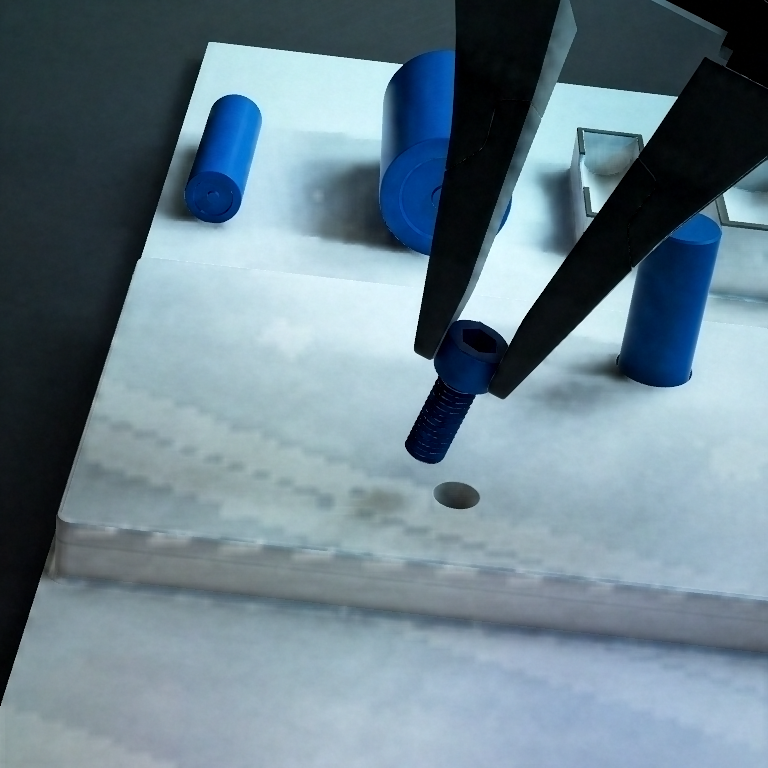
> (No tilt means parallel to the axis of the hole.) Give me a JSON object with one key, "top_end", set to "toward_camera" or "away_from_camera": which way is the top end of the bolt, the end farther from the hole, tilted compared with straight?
{"top_end": "toward_camera"}

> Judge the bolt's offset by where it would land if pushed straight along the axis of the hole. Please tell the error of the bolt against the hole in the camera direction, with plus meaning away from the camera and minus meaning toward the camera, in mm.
+1.7 mm

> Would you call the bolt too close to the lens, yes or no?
No

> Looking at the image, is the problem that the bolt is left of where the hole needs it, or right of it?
It's left of it.

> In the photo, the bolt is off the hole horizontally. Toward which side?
The left side

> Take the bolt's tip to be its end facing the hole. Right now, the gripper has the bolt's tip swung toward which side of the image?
Left

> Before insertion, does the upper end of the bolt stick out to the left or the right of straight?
right
